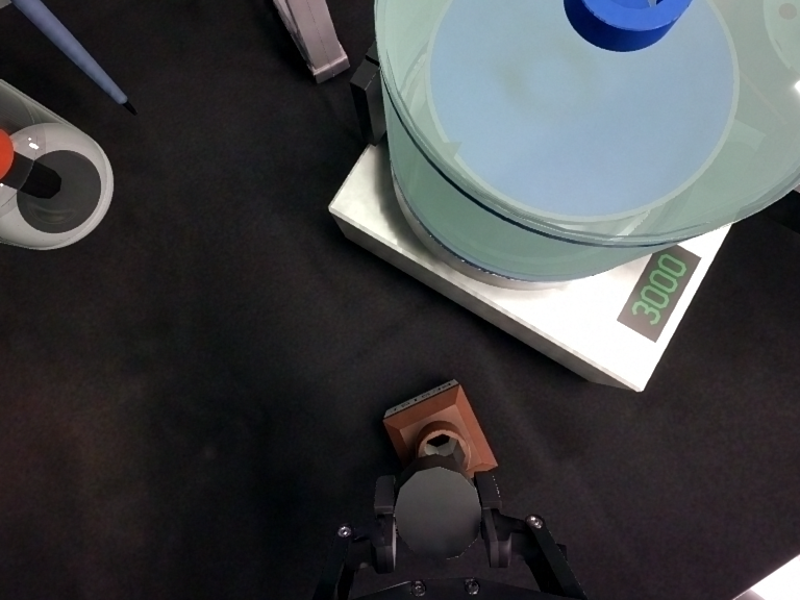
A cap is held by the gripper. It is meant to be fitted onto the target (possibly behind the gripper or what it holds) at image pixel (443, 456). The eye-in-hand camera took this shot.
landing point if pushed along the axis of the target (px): (434, 489)
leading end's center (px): (435, 494)
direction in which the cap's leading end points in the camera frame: [0.04, 0.16, 0.99]
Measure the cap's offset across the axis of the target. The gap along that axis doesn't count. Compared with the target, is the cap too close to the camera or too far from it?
Too far
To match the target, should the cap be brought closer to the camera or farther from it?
Closer
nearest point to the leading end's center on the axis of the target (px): (444, 459)
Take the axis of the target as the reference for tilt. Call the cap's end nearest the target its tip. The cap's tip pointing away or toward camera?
away
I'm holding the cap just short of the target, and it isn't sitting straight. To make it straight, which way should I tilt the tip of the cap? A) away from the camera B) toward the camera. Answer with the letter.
B
